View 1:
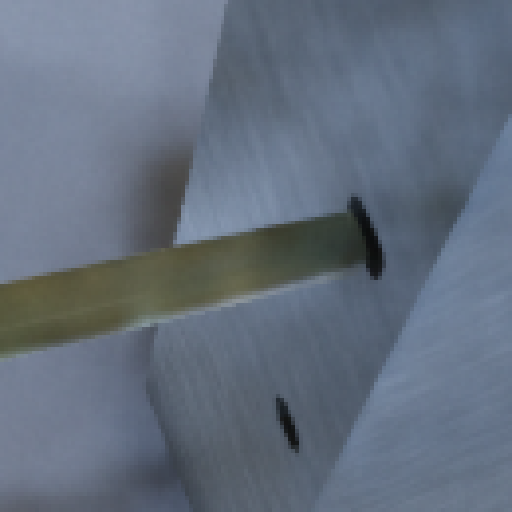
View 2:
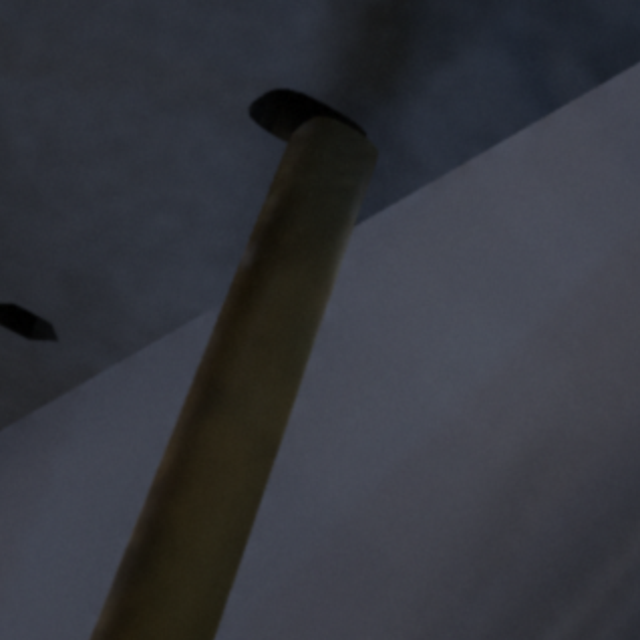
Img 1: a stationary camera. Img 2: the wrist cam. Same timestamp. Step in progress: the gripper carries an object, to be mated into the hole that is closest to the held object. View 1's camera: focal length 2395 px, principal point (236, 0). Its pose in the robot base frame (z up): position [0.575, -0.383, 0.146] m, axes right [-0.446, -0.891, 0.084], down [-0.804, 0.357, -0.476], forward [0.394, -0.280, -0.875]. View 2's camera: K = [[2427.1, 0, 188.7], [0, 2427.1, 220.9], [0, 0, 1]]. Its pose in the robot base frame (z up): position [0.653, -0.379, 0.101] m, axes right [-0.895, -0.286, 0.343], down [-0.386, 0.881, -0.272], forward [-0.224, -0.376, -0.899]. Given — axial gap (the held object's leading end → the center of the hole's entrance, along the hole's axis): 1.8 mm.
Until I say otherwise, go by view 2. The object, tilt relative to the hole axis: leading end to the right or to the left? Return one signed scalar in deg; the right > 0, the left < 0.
-1.0

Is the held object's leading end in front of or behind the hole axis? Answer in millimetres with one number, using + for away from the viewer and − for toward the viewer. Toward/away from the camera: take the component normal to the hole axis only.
-2.4

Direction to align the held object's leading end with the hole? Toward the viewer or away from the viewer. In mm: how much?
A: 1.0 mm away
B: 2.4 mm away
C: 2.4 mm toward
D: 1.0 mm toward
B

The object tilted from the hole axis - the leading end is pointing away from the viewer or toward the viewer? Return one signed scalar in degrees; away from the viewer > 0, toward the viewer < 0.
12.1

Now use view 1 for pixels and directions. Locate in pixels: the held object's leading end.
(351, 242)

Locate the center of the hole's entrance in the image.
(365, 237)

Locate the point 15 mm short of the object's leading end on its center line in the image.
(146, 289)

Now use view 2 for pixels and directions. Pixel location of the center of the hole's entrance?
(307, 124)

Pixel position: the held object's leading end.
(333, 148)

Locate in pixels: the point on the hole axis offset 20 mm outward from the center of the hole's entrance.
(161, 483)

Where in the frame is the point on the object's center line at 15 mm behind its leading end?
(242, 395)

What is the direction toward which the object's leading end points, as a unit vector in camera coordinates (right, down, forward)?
[0.31, -0.76, 0.58]

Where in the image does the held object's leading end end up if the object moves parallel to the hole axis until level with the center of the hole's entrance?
(345, 116)

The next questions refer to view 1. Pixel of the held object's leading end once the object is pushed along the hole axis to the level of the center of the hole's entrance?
(376, 233)

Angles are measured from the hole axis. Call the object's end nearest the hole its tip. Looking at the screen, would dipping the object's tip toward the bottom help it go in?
No

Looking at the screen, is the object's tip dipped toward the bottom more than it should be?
Yes

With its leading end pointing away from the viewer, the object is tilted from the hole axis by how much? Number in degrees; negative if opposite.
10.7

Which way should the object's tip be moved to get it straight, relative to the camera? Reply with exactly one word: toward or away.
toward

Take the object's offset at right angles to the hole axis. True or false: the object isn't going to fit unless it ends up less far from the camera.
False
